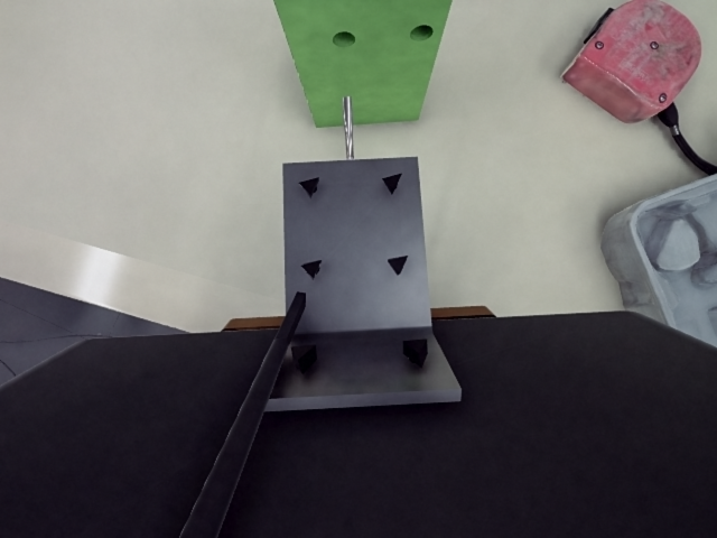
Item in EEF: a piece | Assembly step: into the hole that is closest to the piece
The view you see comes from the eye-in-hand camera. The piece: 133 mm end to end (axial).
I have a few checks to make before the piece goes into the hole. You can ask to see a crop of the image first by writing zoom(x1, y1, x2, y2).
zoom(240, 10, 420, 190)
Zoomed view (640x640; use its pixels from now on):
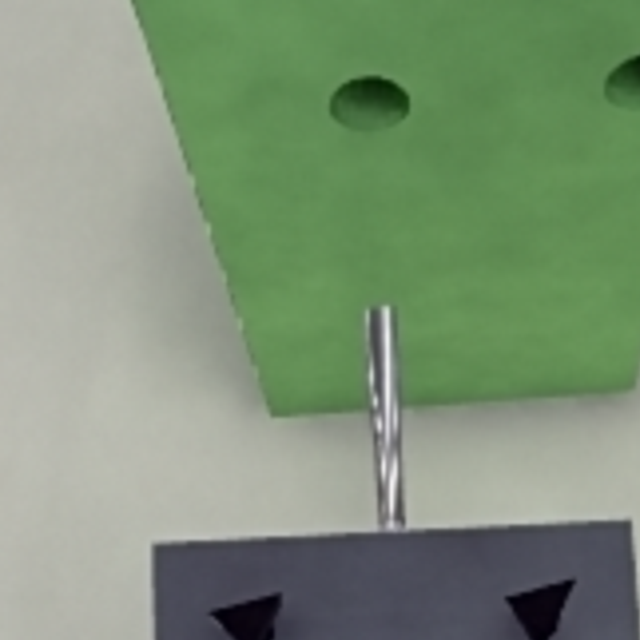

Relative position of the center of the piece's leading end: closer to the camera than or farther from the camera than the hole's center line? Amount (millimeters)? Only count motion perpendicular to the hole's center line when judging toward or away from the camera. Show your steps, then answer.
Leading end at (380,308), hole at (369,106)
Gap along the axis ≈ 23.3 mm
Pushed straight in, it lands at (368,104)
Its miss has a component of 2.0 px closer to the camera
Scale that way ≈ 6.93 px/mm
Offset = 2.0 / 6.93 = 0.3 mm
So: 0.3 mm closer

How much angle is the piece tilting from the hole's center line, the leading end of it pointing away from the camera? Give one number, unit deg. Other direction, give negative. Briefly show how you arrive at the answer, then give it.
If it were straight, the piece would be seen about 59° from end-on
It's seen about 79° from end-on
Its rear end leans 79 - 59 = 20° farther from the camera, so its leading end points closer to the camera
So: -20
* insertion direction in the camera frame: [-0.06, -1.00, 0.07]
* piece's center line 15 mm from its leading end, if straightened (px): (387,441)
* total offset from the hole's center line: 0.3 mm
